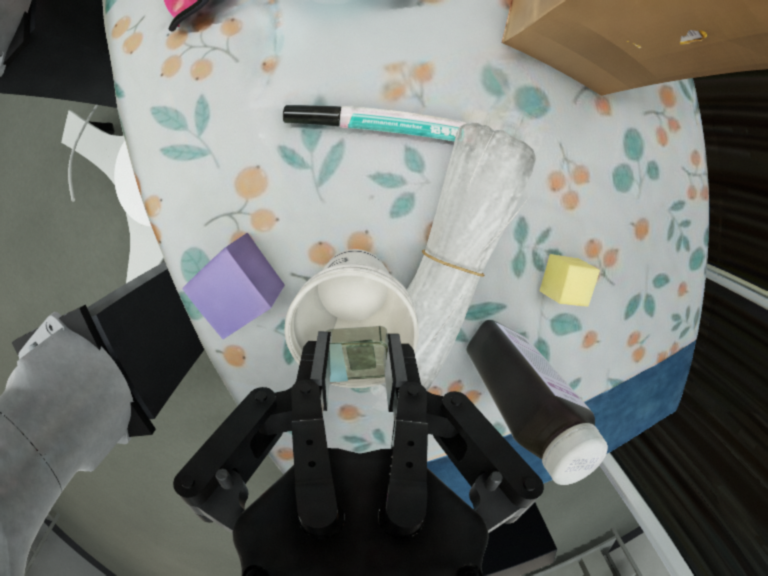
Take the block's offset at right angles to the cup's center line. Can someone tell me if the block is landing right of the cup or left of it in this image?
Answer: It's landing right of it.

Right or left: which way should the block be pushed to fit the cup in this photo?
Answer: It should be pushed to the left.

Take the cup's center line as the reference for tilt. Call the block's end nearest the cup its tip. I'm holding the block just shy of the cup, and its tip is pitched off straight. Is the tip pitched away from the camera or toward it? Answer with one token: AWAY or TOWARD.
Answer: TOWARD

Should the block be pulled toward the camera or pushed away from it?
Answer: pulled

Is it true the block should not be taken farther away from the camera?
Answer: Yes
